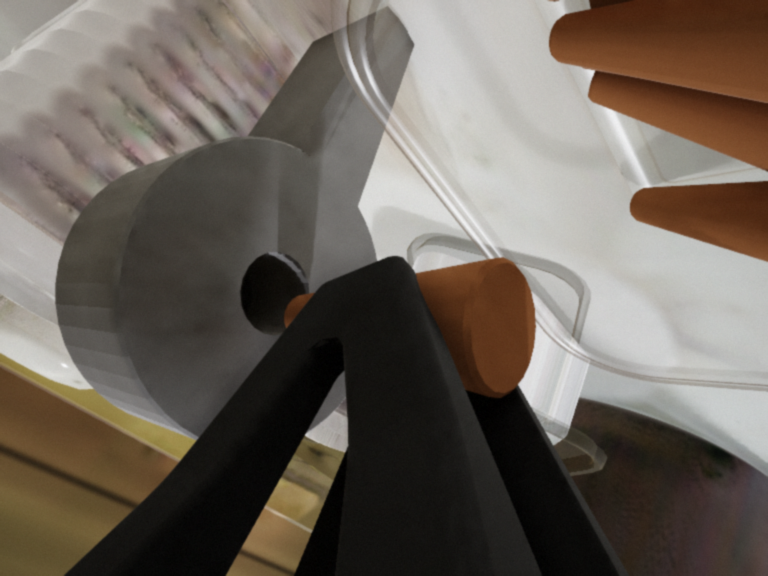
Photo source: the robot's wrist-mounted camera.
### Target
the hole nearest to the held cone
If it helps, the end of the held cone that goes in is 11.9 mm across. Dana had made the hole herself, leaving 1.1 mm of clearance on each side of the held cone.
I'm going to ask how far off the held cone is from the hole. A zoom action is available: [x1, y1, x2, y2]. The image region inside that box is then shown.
[140, 100, 550, 510]
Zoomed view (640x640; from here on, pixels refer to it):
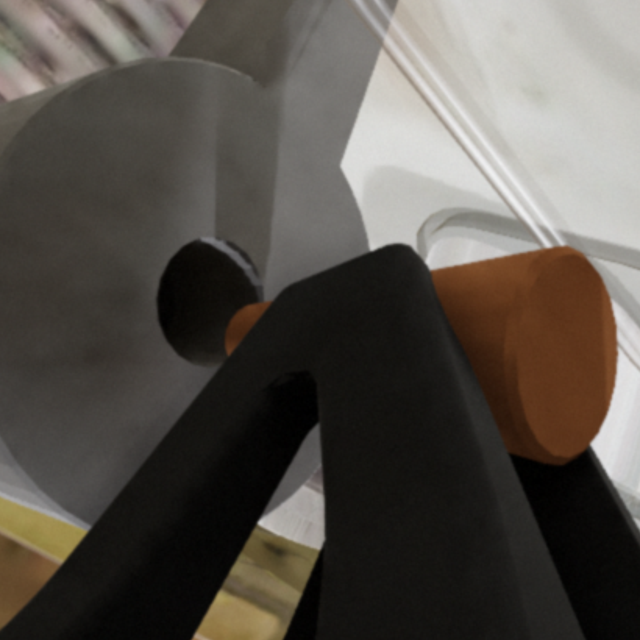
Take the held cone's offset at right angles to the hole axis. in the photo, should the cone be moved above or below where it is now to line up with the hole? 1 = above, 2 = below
1
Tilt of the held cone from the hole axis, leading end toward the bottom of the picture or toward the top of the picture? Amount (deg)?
1 degree down
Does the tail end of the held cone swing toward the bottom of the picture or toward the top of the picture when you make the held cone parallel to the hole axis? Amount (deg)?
1 degree down
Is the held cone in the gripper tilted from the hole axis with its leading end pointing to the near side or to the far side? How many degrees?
1 degree to the near side
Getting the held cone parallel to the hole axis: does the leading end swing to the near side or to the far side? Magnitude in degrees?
1 degree to the far side
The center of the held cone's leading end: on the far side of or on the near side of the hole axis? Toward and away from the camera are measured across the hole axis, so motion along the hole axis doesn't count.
far side
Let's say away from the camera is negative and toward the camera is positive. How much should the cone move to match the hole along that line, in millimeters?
+3 mm
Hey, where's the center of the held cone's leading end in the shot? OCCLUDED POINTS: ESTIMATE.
[247, 339]
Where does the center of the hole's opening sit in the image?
[213, 302]
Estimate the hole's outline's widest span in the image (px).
130
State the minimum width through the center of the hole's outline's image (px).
106
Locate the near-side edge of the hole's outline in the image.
[156, 298]
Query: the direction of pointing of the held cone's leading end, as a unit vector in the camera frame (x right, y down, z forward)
[-0.75, 0.01, 0.67]
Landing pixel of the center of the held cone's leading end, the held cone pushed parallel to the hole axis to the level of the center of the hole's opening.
[236, 338]
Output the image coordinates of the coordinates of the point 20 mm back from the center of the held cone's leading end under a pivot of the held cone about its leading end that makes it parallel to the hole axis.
[380, 347]
